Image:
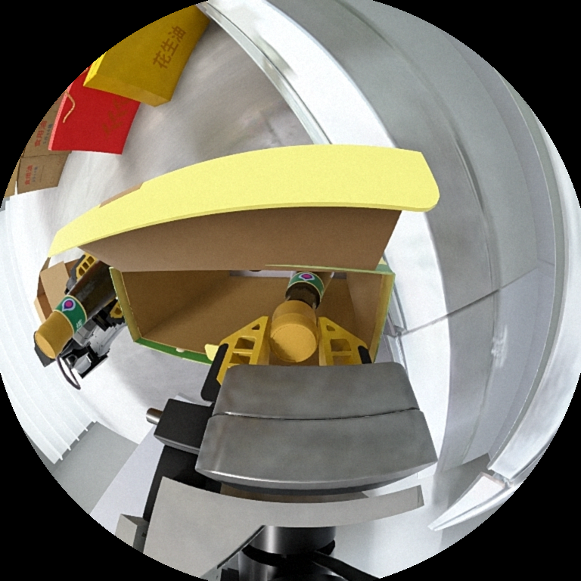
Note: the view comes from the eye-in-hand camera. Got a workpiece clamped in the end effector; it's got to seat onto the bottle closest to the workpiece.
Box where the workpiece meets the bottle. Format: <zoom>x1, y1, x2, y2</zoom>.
<zoom>250, 260, 350, 360</zoom>
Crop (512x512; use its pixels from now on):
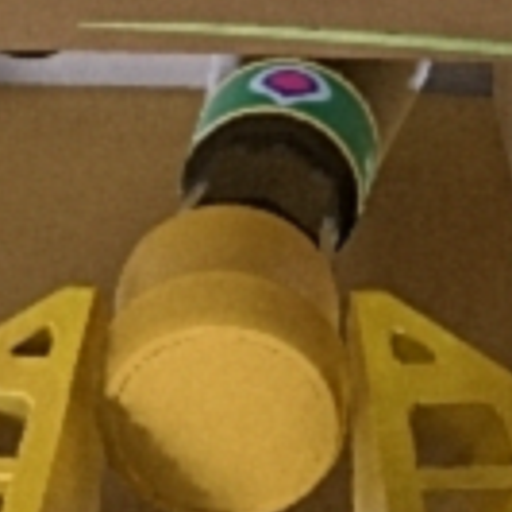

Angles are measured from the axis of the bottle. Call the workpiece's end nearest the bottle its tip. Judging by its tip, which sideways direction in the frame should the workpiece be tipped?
Right

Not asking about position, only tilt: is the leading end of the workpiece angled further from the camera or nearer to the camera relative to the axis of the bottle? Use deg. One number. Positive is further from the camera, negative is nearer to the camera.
5.0

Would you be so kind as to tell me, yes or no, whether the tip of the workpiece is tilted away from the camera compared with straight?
Yes
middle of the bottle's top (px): (242, 272)
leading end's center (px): (226, 307)
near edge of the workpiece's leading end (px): (261, 209)
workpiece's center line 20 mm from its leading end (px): (222, 374)
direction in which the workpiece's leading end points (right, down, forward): [0.05, -0.32, 0.95]
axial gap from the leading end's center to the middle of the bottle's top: 13 mm
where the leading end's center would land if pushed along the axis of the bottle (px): (240, 269)
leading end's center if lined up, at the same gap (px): (228, 309)
